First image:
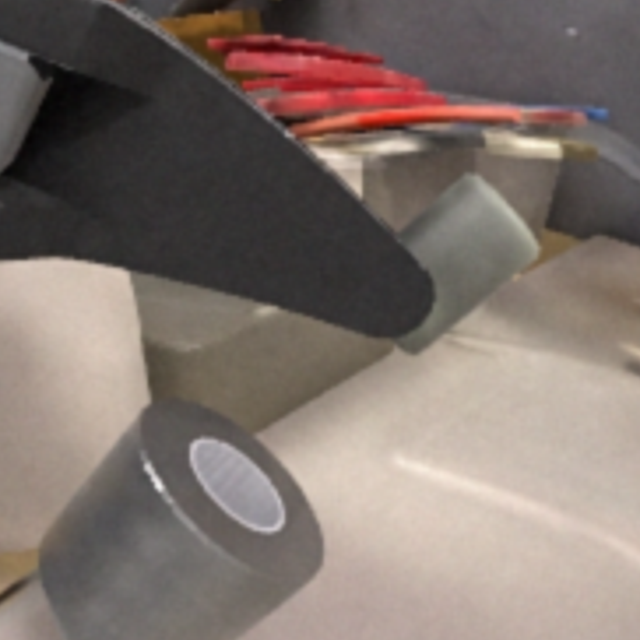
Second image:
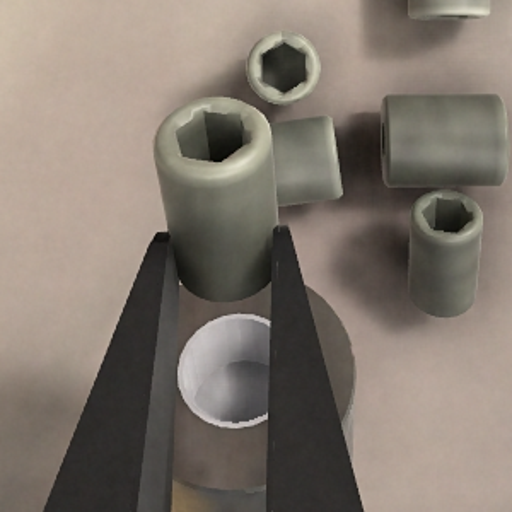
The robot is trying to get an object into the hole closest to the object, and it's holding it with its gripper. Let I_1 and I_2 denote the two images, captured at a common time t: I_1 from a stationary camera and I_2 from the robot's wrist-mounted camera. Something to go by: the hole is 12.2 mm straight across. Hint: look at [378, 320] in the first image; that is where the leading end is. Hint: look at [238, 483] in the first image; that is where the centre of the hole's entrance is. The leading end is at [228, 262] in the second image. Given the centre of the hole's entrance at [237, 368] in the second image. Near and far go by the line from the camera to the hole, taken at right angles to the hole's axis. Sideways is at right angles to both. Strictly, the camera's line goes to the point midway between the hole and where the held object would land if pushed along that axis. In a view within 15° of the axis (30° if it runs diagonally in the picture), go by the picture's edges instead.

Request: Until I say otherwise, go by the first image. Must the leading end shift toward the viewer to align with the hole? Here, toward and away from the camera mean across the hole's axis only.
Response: no
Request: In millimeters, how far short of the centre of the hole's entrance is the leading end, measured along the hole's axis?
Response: 24.2 mm
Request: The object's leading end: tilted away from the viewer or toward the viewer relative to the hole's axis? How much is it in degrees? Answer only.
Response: toward, 3°
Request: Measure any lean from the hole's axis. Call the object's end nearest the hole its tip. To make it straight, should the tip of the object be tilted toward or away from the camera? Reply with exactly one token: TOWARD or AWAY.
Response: AWAY
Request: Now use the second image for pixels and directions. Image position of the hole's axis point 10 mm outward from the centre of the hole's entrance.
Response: [231, 321]
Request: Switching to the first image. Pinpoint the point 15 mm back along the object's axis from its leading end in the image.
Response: [494, 221]
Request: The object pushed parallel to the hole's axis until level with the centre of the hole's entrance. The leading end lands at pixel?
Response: [223, 478]
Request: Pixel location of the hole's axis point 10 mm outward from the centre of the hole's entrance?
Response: [298, 423]
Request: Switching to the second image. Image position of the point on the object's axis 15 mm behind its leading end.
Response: [213, 146]
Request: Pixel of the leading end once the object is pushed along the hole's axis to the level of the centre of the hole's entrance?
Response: [244, 386]
